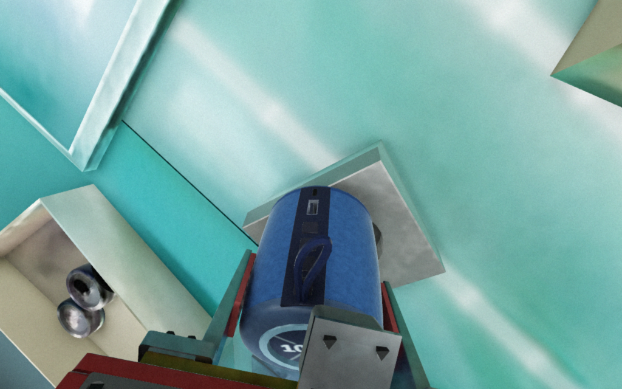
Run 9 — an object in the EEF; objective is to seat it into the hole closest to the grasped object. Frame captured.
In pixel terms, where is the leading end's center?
(320,225)
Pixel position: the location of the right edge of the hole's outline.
(383,248)
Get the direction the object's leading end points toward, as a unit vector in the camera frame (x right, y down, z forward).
[0.08, -0.63, 0.77]
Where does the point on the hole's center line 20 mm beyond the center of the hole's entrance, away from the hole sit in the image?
(334,265)
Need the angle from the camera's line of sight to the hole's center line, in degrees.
45°
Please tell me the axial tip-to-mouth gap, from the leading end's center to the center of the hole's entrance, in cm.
0.80 cm
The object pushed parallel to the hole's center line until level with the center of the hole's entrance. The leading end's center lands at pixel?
(320,218)
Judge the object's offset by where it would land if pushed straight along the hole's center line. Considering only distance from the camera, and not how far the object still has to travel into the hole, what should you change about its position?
Move it farther from the camera
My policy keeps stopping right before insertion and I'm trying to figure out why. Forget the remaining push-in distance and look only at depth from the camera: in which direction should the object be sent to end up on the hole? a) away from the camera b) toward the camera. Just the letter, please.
a
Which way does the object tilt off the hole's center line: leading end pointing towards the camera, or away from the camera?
towards
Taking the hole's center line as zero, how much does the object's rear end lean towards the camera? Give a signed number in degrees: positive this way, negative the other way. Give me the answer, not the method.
-3
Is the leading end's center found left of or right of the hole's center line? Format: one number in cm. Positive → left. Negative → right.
1.19
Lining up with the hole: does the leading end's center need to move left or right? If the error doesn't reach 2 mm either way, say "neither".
right
